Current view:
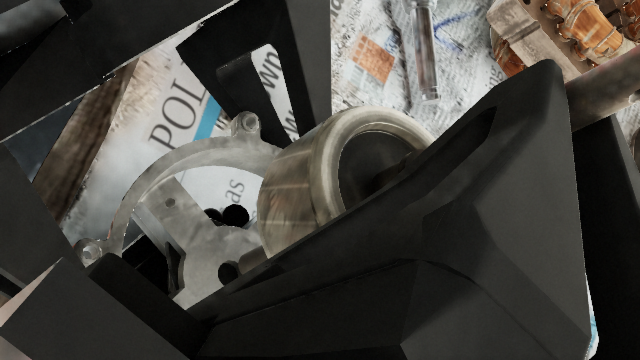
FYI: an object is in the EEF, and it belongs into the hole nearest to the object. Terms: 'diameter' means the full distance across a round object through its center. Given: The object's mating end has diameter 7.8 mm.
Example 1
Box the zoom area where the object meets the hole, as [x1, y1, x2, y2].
[200, 220, 300, 320]
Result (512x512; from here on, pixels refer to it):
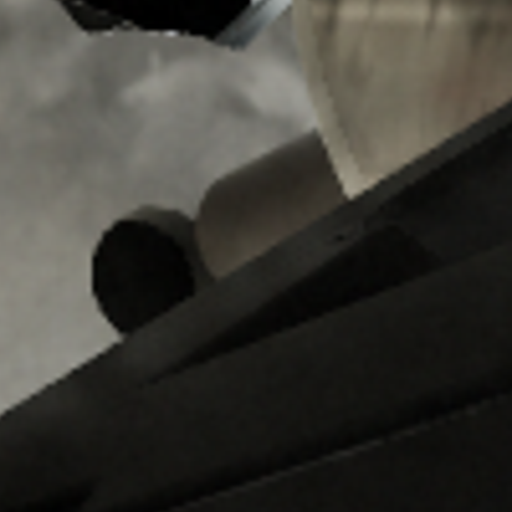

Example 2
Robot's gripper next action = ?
Tilt the object's back end 2° down in the image and 7° toward the camera, pivoting on its leading end. Shift the object 3.7 mm toward the camera. Then slide it straight in.

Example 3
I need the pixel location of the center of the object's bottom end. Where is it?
[254, 234]

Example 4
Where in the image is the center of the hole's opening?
[158, 276]

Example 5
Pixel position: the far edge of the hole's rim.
[217, 252]

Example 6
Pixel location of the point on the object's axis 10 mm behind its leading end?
[343, 190]

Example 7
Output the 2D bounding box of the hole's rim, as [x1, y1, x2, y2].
[93, 208, 221, 346]

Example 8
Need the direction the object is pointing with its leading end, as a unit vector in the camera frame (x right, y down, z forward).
[-0.57, 0.34, 0.75]

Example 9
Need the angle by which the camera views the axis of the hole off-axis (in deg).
24°

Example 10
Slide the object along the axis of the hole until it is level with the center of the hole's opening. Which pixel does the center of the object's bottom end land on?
[210, 252]

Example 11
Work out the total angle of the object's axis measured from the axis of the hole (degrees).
8°
